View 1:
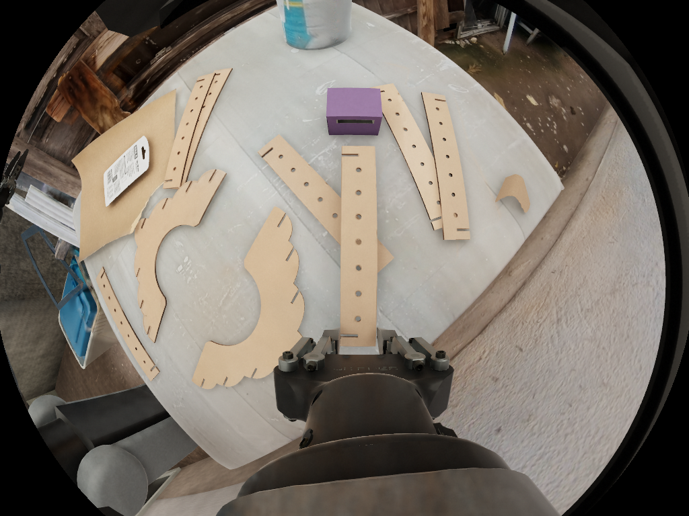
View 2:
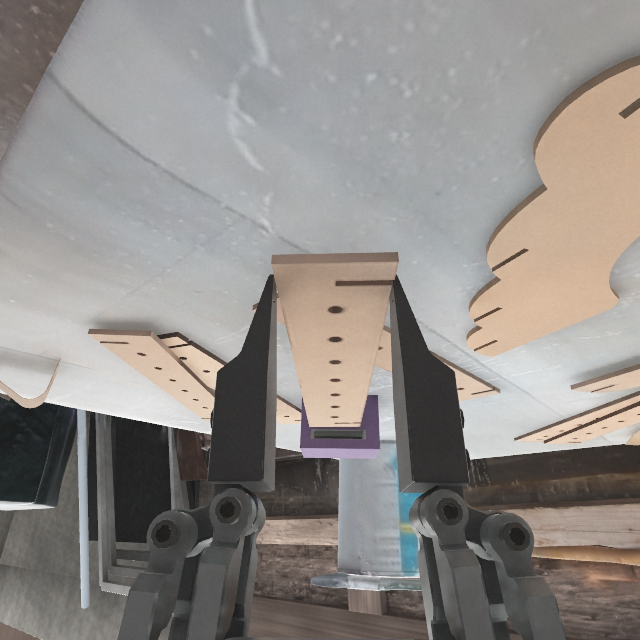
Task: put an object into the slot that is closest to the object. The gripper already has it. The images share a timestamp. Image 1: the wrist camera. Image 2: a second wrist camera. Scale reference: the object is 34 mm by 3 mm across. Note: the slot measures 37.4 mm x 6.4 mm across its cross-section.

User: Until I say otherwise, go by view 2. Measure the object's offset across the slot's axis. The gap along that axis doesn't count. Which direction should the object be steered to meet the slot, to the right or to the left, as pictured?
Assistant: It should be steered to the right.
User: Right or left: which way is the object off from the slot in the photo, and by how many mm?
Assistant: Left, 2.4 mm
